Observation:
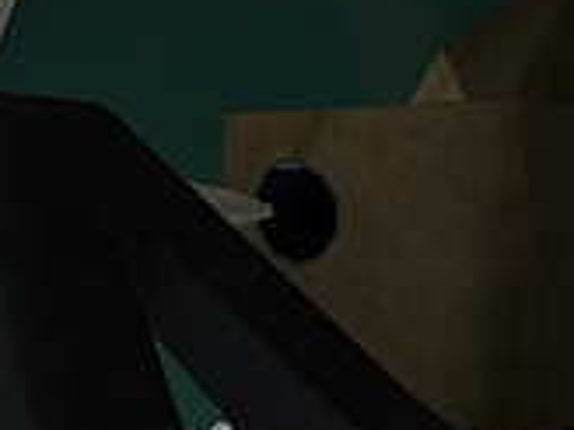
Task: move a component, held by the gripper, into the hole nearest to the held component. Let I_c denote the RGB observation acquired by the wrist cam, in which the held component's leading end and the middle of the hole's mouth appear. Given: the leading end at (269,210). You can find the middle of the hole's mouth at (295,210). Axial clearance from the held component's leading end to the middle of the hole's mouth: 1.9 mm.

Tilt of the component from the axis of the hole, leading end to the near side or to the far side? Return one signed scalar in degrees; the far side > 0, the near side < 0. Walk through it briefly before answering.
Leading end at (269,210)
10 mm back along its center line: (202,207)
If it were straight, that would be at (205,208)
The difference has a component of 3.2 px to the far side
At about 9.35 px/mm, that's 3.2 / 9.35 = 0.3 mm
Its back end leans asin(0.3 / 10) = 2° that way, so its leading end points to the near side
=> -2
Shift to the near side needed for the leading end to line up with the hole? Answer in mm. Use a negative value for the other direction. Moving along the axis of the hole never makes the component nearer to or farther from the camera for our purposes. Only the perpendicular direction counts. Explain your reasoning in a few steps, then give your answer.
Leading end at (269,210), hole at (295,210)
Gap along the axis ≈ 1.9 mm
Pushed straight in, it lands at (280,210)
Its miss has a component of 14.5 px to the far side
Scale that way ≈ 9.01 px/mm
Offset = 14.5 / 9.01 = 1.6 mm
=> 1.6
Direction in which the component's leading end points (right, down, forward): [0.50, 0.19, 0.84]
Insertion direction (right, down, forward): [0.48, 0.18, 0.86]
